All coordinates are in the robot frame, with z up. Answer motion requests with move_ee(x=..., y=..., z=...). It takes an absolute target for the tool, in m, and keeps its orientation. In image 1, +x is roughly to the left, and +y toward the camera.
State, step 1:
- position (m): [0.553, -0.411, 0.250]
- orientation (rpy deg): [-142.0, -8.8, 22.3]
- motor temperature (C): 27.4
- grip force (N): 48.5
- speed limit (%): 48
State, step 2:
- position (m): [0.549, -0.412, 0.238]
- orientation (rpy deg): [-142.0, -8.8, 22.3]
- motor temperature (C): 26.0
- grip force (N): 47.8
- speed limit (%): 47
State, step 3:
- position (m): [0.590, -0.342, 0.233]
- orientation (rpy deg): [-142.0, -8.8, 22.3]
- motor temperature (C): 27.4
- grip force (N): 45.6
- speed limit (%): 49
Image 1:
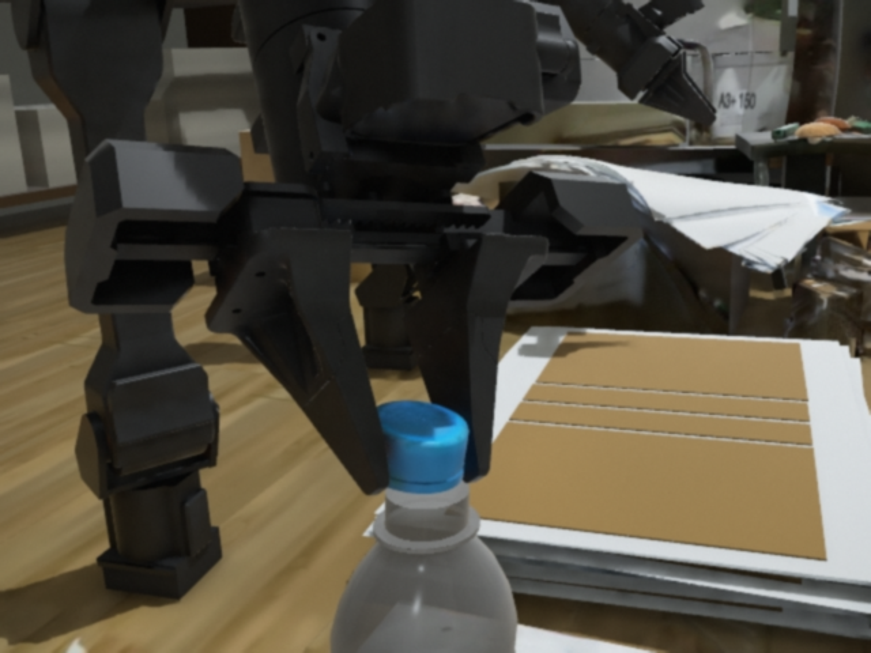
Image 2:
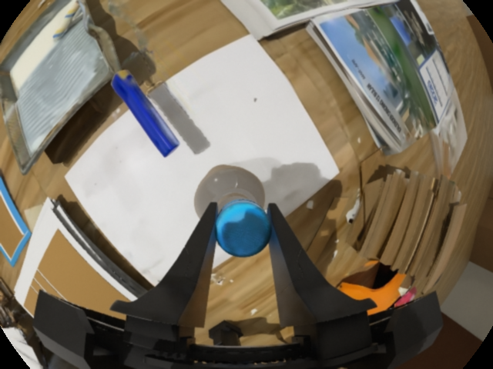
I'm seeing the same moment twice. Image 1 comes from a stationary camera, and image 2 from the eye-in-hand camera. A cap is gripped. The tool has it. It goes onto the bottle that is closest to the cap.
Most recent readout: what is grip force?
45.6 N

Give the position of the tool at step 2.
[0.549, -0.412, 0.238]

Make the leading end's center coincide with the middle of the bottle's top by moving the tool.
move_ee(x=0.586, y=-0.340, z=0.226)
